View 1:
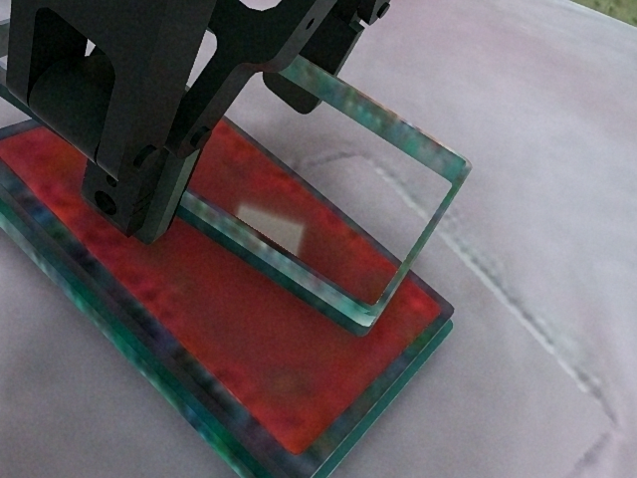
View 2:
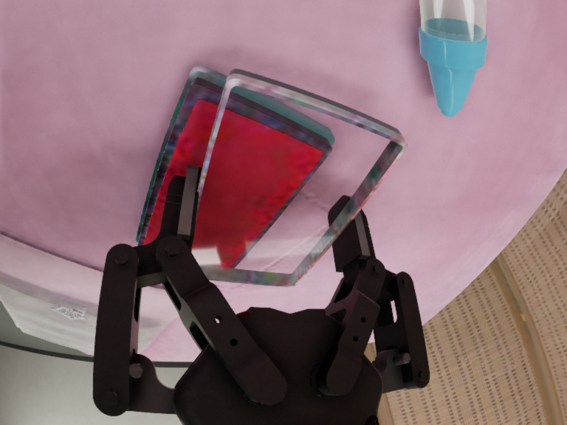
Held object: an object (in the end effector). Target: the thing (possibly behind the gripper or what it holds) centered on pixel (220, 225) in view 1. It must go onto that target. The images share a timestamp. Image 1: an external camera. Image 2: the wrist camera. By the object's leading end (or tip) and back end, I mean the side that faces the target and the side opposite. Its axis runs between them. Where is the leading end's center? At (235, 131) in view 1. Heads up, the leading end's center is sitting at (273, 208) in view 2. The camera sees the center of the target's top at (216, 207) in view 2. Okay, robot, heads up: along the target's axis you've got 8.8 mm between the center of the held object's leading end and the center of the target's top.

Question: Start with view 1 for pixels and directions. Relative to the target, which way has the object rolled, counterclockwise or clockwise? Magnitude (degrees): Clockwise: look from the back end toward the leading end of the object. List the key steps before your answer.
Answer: Across its leading end, its midline runs from (68, 23) to (420, 249)
Matched to the target, that would run from (97, 14) to (402, 271)
So it's rolled about 10° counterclockwise
Answer: counterclockwise, 10°
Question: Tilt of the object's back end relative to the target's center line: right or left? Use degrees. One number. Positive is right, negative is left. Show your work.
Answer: Leading end at (235, 131)
10 mm back along its center line: (242, 104)
If it were straight, that would be at (242, 103)
The difference has a component of 0.1 px right
At about 3.58 px/mm, that's 0.1 / 3.58 = 0.0 mm
Its back end leans asin(0.0 / 10) = 0° that way
Answer: 0
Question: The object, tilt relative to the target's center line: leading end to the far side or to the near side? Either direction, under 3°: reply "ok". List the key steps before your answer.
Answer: Leading end at (235, 131)
10 mm back along its center line: (242, 104)
If it were straight, that would be at (242, 103)
The difference has a component of 0.2 px to the near side
At about 2.08 px/mm, that's 0.2 / 2.08 = 0.1 mm
Its back end leans asin(0.1 / 10) = 1° that way, so its leading end points to the far side
Answer: ok
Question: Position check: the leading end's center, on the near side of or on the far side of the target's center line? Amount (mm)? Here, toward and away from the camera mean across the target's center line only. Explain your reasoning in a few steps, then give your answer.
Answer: View 1: leading end at (235, 131), target at (220, 225)
View 2: leading end at (273, 208), target at (216, 207)
Let g be the gap along the axis, d the offset away from view 1's camera, and s the offset to the right in view 1
s ≈ -2.6 mm
In view 1 it looks 28.2 mm out along the axis: 0.68 g + 0.73 d + 0.01 s = 28.2
In view 2 it looks -1.1 mm out along the axis: 0.74 g - 0.19 d + 0.65 s = -1.1
Solving: g = 8.7 mm, d = 30.6 mm
Answer: far side, 30.6 mm
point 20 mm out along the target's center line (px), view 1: (235, 172)
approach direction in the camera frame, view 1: [-0.29, 0.64, 0.71]
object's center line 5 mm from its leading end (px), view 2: (274, 215)
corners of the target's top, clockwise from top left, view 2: (190, 82), (339, 147), (233, 273), (135, 251)
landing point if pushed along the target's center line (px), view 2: (271, 196)
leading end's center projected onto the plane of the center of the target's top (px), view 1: (230, 153)
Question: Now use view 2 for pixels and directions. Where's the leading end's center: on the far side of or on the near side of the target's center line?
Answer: near side
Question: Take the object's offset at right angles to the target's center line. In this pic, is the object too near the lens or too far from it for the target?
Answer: Too near
